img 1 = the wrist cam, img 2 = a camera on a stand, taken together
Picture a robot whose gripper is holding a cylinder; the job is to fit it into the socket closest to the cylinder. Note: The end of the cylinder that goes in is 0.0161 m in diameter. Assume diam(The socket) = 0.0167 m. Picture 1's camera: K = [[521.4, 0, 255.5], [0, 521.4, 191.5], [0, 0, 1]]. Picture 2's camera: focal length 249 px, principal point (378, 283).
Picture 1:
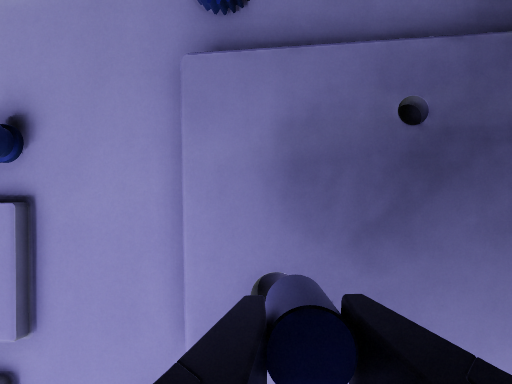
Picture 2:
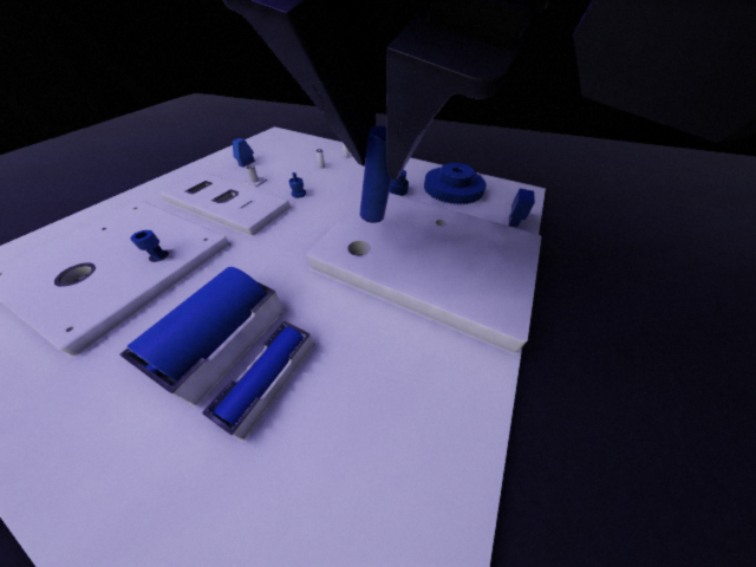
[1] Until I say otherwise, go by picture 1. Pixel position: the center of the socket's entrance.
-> (276, 298)
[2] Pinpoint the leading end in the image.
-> (295, 304)
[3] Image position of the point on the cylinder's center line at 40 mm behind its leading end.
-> (307, 340)
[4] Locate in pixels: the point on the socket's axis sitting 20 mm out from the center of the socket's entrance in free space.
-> (268, 311)
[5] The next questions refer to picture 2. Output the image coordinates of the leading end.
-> (371, 215)
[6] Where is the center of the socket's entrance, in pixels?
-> (359, 247)
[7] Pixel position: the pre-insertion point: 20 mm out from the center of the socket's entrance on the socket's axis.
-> (358, 225)
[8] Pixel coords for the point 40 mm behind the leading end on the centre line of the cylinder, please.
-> (381, 152)
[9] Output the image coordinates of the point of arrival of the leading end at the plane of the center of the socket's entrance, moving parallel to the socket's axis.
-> (372, 248)
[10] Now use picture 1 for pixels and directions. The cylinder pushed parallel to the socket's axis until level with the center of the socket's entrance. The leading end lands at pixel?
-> (303, 287)
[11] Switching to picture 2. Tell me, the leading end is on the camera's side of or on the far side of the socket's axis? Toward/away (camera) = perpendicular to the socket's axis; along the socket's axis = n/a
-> Camera's side
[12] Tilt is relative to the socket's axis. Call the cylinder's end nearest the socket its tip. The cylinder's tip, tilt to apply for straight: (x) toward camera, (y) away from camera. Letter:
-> x
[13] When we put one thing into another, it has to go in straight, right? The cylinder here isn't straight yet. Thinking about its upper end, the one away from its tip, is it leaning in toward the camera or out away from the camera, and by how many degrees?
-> In toward the camera, 3 degrees.
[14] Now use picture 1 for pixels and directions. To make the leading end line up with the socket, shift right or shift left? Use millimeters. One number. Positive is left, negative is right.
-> +8.5
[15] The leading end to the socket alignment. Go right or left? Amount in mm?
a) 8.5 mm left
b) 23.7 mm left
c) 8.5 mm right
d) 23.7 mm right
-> a
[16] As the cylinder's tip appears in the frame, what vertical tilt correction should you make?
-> Tip tilted up
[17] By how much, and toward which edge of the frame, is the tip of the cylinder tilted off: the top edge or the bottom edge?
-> 2° toward the bottom edge
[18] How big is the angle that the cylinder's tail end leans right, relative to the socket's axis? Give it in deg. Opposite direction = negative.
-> +8
